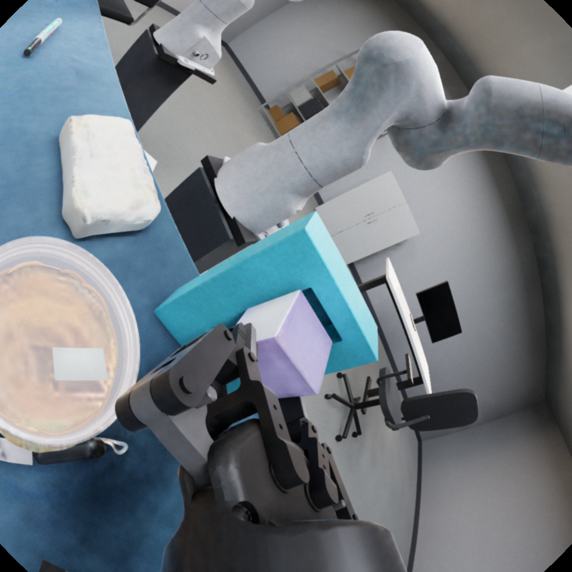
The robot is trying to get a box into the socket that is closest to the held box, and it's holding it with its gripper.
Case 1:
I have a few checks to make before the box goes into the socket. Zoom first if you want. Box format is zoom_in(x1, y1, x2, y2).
zoom_in(150, 200, 350, 400)
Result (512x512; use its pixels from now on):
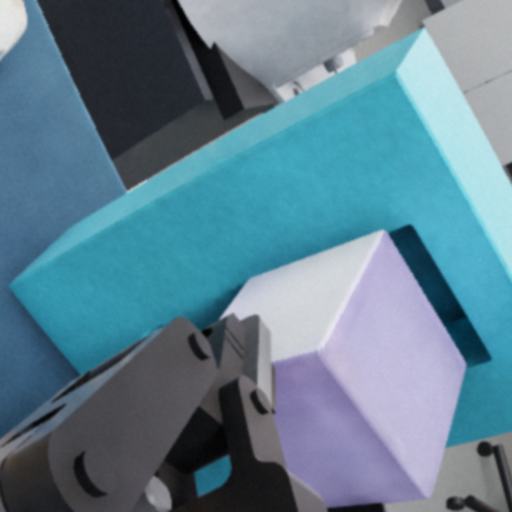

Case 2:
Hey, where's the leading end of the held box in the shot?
(356, 320)

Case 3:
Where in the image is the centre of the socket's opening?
(379, 321)

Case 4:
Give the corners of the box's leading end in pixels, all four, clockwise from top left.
(248, 277), (385, 226), (468, 362), (333, 393)

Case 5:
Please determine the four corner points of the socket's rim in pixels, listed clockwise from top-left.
(266, 281), (411, 223), (493, 360), (353, 399)

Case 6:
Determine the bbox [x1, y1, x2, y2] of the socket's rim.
[266, 223, 493, 399]

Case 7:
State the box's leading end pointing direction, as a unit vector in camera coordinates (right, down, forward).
[0.31, -0.51, 0.80]

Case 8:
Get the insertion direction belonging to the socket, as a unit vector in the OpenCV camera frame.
[0.25, -0.49, 0.83]

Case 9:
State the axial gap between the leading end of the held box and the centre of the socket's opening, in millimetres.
2 mm

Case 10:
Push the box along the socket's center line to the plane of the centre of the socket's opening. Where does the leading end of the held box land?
(358, 315)

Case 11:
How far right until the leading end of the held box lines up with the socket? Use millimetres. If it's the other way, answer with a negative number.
7

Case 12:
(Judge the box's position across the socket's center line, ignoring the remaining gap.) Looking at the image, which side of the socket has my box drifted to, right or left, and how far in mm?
Left, 7 mm

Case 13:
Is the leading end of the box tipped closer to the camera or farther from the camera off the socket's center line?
Closer

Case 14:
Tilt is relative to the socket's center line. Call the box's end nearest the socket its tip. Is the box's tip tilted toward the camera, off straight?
Yes.

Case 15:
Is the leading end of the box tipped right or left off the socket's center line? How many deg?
Right, 3 degrees

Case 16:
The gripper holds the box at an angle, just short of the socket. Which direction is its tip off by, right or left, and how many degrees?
Right, 3 degrees

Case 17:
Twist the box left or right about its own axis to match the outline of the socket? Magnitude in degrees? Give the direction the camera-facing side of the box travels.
0 degrees
